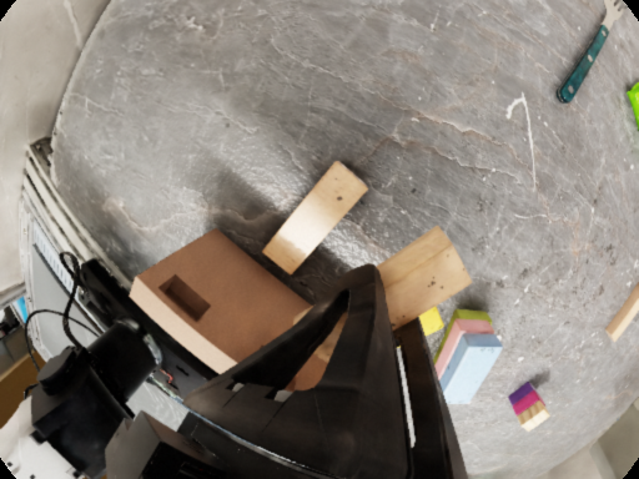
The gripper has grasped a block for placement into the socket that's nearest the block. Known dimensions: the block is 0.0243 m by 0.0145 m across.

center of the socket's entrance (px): [276, 368]
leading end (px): [310, 340]
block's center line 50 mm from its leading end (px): [404, 288]
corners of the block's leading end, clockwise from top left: [293, 316], [326, 339], [327, 363], [291, 341]
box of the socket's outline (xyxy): [251, 344, 299, 391]
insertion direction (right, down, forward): [-0.62, 0.71, 0.33]
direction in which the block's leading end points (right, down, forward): [-0.77, 0.56, 0.32]
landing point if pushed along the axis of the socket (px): [278, 367]
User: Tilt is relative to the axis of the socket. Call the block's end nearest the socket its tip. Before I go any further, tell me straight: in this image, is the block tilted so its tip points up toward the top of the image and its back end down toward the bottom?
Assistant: Yes
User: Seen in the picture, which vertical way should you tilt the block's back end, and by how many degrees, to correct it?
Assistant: Up, 11.6°
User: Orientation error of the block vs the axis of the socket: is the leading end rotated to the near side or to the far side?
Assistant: near side
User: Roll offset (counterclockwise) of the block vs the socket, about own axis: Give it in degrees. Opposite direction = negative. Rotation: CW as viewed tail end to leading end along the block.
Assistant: 16.1
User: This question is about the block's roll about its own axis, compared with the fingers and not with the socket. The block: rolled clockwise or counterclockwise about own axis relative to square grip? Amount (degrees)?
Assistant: counterclockwise, 7.5 deg
